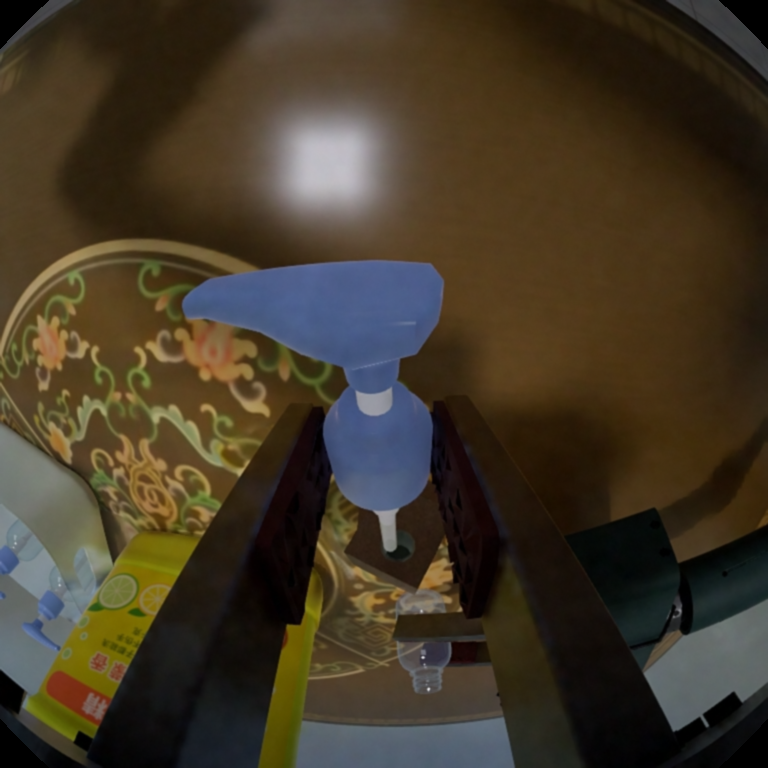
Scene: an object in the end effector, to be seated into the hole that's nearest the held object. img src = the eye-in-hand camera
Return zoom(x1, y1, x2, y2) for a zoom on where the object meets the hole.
zoom(330, 500, 430, 600)
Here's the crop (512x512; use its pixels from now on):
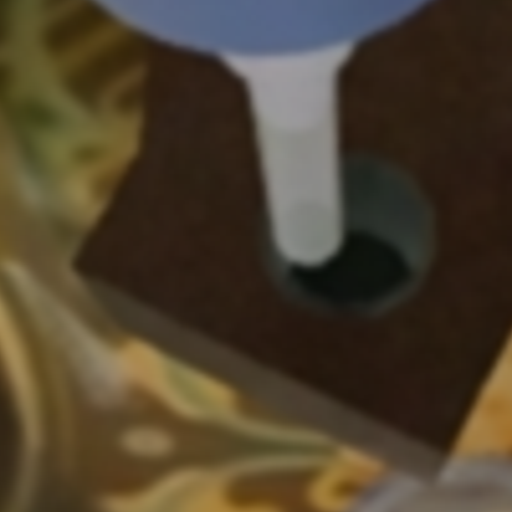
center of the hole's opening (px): [347, 234]

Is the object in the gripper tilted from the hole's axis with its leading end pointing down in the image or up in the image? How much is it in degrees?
down, 5°
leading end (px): [308, 232]
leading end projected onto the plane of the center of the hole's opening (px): [309, 234]
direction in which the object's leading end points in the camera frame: [0.05, 0.68, 0.73]
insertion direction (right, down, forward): [0.05, 0.62, 0.78]

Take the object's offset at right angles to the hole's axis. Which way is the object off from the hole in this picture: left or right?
left

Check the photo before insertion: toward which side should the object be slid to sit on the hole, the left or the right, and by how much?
The right, 2.7 mm
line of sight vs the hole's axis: 12°
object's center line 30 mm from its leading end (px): [291, 76]
